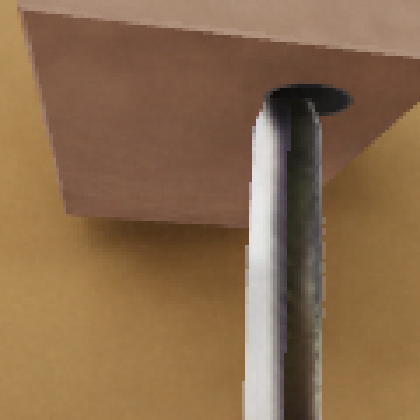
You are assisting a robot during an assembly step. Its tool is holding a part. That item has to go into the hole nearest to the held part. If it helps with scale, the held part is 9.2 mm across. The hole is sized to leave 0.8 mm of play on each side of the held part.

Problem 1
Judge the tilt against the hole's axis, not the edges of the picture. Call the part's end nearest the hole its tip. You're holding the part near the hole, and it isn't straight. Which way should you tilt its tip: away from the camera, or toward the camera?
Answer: away
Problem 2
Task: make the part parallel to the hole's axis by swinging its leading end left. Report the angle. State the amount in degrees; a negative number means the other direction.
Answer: -0.1
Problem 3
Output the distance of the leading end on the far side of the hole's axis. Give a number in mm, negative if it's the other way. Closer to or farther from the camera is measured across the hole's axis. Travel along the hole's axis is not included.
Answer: -4
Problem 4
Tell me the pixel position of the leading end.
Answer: (288, 97)
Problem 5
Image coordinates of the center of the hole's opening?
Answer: (307, 100)
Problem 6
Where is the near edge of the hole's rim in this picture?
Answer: (308, 84)
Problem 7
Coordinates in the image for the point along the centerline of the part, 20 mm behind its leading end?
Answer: (285, 257)
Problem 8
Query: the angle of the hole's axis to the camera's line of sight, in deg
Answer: 68.4
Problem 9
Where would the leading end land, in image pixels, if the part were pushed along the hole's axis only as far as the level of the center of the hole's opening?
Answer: (288, 87)
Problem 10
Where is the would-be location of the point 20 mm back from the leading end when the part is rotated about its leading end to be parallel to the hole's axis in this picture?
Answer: (284, 255)
